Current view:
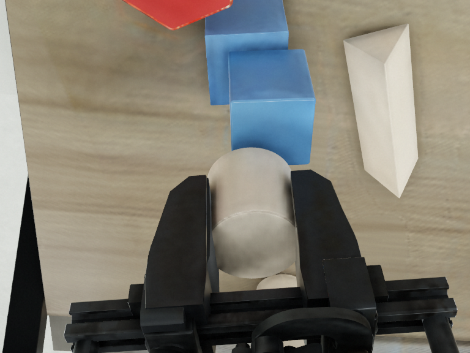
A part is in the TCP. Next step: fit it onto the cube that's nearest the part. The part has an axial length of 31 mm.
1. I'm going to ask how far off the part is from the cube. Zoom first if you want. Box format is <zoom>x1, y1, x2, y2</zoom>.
<zoom>150, 50, 400, 300</zoom>
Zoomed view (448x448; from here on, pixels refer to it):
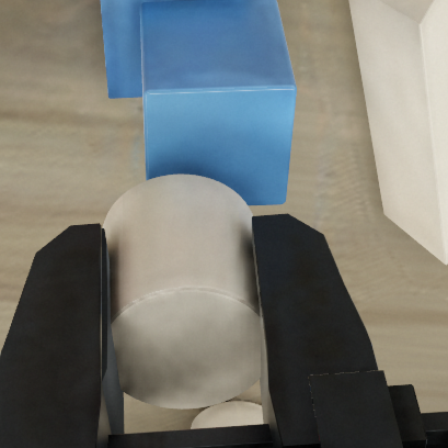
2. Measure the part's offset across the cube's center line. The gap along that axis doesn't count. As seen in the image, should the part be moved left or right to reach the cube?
Right
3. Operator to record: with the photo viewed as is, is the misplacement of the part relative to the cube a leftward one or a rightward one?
Leftward
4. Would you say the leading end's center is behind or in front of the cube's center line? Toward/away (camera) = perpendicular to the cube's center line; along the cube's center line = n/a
Behind
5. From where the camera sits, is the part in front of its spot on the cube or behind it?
behind
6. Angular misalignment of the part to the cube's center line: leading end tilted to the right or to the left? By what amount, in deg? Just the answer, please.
0°
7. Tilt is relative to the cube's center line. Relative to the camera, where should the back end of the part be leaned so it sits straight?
Away from the camera
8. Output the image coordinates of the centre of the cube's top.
(218, 152)
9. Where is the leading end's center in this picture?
(178, 234)
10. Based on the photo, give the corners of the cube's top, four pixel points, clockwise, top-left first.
(142, 91), (298, 85), (286, 206), (146, 211)
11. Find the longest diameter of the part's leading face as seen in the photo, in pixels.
154 px
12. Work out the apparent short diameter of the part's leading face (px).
118 px
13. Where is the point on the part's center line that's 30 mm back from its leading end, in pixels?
(186, 350)
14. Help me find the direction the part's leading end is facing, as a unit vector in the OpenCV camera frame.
[-0.02, -0.63, 0.78]
